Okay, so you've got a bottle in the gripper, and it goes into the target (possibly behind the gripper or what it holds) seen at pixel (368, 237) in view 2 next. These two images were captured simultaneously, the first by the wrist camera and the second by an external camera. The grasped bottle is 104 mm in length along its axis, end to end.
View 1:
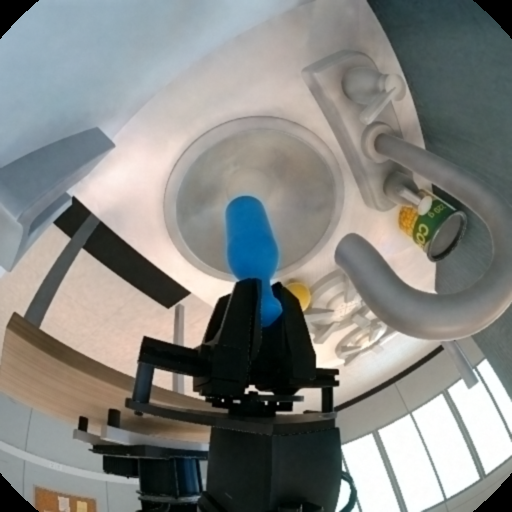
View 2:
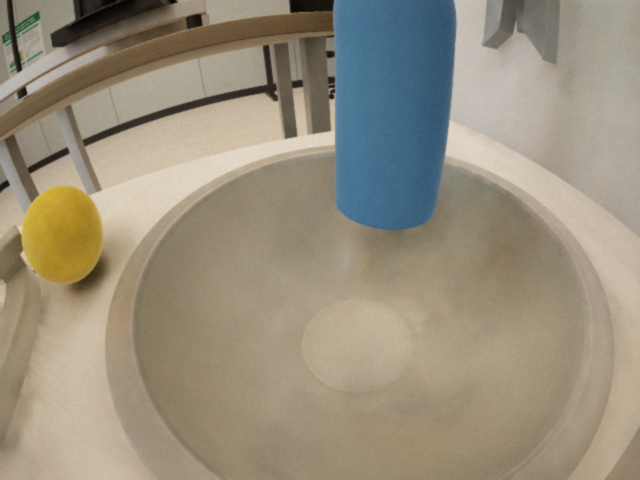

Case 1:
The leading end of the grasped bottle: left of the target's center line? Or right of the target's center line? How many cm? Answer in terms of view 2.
right, 0.5 cm
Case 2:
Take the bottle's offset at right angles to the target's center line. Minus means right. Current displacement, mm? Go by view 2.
-5 mm
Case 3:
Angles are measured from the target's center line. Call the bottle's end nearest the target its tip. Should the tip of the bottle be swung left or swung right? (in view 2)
It should be swung right.
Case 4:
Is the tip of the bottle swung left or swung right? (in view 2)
It's swung left.
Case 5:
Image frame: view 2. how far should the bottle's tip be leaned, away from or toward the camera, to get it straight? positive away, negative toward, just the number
+4°
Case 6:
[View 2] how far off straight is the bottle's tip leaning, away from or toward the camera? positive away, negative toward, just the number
-4°
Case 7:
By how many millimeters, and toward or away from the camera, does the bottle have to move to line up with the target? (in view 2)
13 mm toward the camera.
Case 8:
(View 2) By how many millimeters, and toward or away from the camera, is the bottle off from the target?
13 mm away from the camera.
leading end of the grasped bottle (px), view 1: [245, 213]
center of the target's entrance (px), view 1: [260, 213]
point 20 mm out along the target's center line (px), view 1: [265, 225]
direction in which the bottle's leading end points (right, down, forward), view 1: [-0.12, -0.59, 0.80]
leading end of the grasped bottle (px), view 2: [385, 203]
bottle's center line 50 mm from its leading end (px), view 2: [394, 38]
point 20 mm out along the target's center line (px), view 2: [370, 175]
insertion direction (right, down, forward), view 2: [0.07, 0.77, 0.63]
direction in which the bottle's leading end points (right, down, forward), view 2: [0.03, 0.81, 0.59]
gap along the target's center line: 0.4 cm
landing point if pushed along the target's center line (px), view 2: [384, 213]
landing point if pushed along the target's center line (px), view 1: [244, 211]
